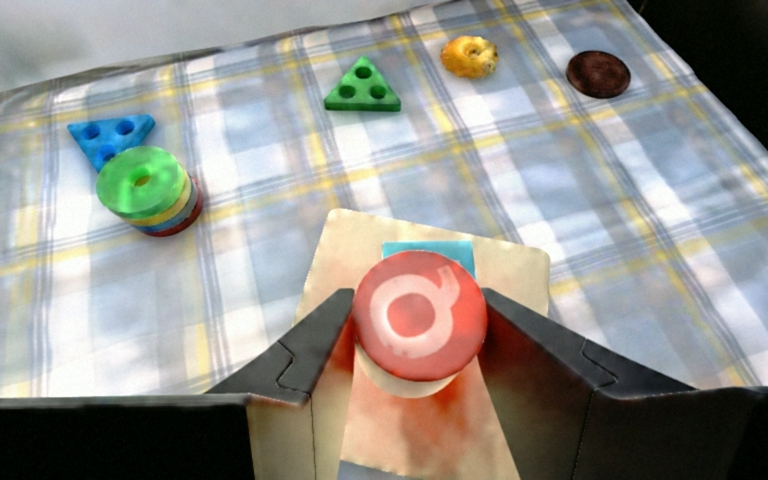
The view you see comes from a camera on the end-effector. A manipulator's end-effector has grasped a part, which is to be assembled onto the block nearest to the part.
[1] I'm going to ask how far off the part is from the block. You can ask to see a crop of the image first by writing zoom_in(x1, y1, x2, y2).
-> zoom_in(240, 90, 630, 480)
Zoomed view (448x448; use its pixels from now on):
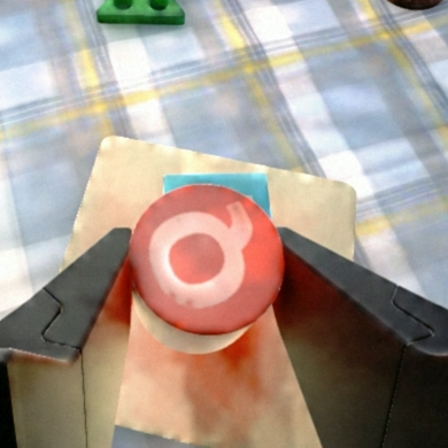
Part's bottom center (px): (194, 288)
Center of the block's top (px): (218, 221)
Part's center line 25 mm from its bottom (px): (205, 258)
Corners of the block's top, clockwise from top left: (162, 172), (267, 170), (280, 274), (165, 276)
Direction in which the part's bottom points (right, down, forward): [-0.04, 0.45, 0.89]
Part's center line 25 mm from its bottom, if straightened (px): (202, 258)
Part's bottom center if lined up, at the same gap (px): (220, 217)
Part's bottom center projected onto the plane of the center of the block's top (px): (193, 291)
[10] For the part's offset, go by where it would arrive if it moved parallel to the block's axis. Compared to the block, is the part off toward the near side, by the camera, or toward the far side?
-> Toward the near side, 20.0 mm.
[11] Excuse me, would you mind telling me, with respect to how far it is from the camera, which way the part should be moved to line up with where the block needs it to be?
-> Farther from the camera
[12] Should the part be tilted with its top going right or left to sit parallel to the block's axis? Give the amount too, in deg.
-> Left, 1.1°
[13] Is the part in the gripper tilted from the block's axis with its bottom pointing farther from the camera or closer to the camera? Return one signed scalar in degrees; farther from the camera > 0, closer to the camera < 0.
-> -0.4
